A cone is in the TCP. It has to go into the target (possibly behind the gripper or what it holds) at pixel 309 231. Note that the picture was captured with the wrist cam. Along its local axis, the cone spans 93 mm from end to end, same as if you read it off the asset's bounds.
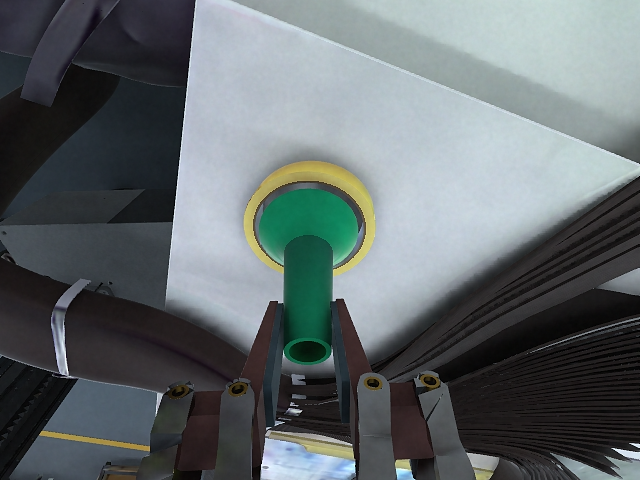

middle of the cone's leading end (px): [308, 232]
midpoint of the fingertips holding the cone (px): [307, 319]
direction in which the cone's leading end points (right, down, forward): [-0.02, -0.62, 0.79]
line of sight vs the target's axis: 32°
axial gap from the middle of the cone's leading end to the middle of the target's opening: 7.7 mm
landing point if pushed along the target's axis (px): [309, 226]
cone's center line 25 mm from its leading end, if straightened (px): [307, 252]
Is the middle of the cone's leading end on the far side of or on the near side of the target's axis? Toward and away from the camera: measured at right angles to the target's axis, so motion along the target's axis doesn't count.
near side
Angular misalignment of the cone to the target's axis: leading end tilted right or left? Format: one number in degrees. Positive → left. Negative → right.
2
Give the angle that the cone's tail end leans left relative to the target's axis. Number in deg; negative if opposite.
-2
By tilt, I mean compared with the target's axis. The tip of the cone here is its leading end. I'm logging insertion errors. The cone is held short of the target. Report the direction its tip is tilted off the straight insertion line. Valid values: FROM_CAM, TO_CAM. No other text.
TO_CAM
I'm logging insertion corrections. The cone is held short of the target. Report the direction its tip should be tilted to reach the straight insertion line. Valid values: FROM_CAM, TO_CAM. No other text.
FROM_CAM
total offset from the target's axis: 4.5 mm
